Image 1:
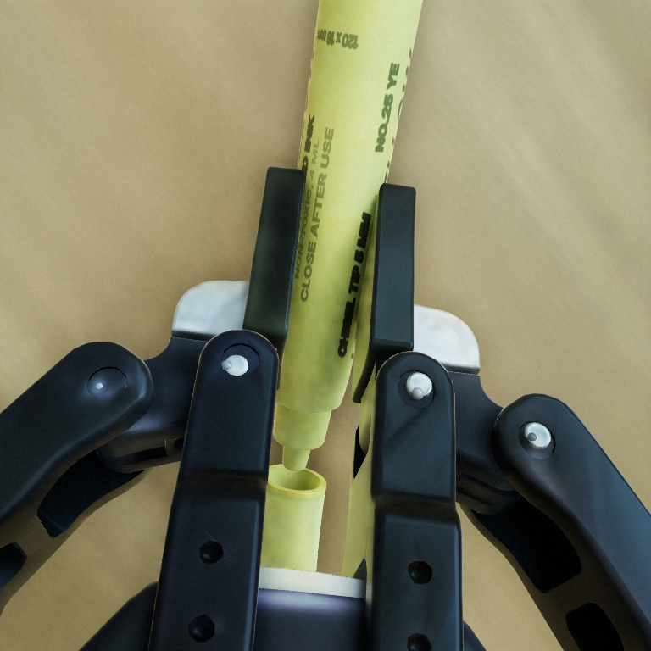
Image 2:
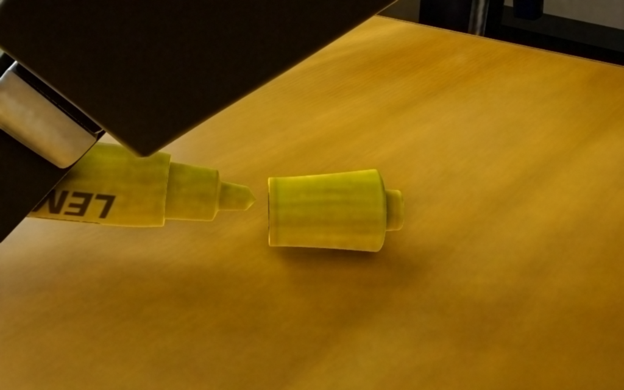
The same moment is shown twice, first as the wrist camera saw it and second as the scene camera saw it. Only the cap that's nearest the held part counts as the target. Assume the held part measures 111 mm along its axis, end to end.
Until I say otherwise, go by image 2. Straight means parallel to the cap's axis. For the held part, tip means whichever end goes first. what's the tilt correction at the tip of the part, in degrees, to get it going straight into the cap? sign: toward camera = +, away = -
+6°
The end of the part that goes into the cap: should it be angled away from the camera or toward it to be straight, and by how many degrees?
Toward the camera, 6°
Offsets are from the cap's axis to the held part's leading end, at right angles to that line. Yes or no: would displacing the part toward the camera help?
No
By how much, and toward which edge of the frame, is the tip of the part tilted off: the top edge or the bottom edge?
7° toward the bottom edge
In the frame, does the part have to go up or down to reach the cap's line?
It has to go down in the frame.
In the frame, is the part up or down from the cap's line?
It's up from the line in the frame.
